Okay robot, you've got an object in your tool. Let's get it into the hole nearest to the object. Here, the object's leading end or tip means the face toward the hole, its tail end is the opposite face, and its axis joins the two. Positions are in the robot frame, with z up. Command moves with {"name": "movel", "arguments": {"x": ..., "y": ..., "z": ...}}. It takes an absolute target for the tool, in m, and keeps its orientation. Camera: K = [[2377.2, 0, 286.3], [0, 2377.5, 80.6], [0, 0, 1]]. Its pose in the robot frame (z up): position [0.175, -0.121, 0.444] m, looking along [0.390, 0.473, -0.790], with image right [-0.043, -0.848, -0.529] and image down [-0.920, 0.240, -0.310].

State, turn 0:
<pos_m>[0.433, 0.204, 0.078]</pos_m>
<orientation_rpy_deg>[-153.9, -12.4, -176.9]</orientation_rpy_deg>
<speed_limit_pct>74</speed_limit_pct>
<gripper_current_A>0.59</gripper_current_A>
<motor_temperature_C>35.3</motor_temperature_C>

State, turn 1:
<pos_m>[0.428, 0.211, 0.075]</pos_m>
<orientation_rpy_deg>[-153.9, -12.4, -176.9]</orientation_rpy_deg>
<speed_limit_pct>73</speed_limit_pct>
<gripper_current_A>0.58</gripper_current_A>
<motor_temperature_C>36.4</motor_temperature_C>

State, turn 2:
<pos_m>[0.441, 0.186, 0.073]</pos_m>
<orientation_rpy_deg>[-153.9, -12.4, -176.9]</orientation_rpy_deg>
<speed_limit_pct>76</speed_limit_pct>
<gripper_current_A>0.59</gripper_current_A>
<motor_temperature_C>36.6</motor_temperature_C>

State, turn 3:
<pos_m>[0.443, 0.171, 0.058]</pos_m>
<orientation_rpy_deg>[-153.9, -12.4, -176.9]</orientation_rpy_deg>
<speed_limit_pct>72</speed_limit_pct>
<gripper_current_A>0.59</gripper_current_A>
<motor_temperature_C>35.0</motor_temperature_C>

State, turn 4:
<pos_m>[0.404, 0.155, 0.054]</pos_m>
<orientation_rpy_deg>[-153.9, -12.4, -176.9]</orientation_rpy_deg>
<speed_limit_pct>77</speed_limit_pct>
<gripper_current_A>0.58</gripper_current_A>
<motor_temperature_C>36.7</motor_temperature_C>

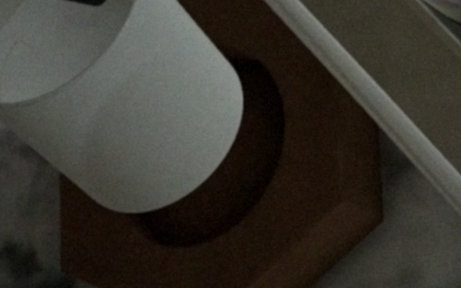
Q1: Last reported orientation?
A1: [-153.9, -12.4, -176.9]

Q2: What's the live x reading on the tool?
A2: 0.404 m

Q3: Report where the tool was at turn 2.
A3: [0.441, 0.186, 0.073]

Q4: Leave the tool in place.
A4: {"name": "movel", "arguments": {"x": 0.404, "y": 0.155, "z": 0.054}}

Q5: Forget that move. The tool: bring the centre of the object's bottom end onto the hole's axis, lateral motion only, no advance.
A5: {"name": "movel", "arguments": {"x": 0.405, "y": 0.154, "z": 0.054}}
